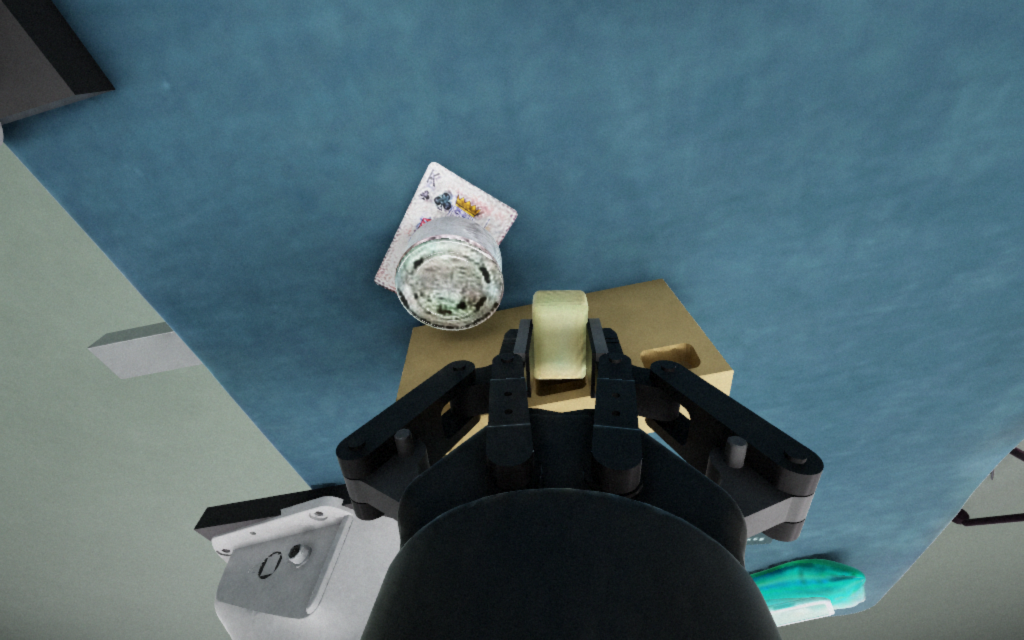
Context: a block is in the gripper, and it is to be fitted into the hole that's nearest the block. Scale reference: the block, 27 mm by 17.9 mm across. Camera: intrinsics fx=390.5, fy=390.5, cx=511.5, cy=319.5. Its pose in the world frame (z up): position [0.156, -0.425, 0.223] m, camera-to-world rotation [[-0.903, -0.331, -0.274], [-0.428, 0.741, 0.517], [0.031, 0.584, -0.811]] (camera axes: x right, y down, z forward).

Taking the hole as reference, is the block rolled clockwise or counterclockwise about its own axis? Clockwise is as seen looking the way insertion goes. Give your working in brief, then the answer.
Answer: Across its leading end, its midline runs from (534, 373) to (585, 373)
Matched to the hole, that would run from (534, 375) to (585, 372)
So it's rolled about 7° clockwise
Final answer: Clockwise
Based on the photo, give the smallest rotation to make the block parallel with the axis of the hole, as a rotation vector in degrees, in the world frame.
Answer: [-11, -8, 8]
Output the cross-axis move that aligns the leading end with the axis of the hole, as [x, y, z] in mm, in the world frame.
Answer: [0.3, 0.2, 0.0]
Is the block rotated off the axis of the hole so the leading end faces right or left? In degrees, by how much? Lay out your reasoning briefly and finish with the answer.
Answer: Leading end at (560, 373)
30 mm back along its center line: (559, 319)
If it were straight, that would be at (552, 328)
The difference has a component of 8.5 px right
At about 2.11 px/mm, that's 8.5 / 2.11 = 4.0 mm
Its tail end leans asin(4.0 / 30) = 8° that way, so its leading end points left
Final answer: 8° left
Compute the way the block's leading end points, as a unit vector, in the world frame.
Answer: [-0.46, 0.86, 0.24]
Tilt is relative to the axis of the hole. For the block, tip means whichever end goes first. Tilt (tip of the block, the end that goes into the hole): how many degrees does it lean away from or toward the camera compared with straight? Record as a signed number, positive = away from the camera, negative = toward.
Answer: -14°
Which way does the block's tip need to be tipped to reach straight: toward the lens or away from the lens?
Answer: Away from the lens, by 14°.
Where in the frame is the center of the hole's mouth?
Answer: (560, 379)
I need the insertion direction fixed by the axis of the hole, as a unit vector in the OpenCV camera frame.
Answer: [0.19, 0.79, 0.58]
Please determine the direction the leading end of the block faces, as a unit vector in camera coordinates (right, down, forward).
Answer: [0.05, 0.92, 0.38]
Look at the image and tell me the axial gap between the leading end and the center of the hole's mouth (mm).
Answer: 3.7
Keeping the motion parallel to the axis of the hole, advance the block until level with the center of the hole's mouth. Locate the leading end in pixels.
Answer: (560, 378)
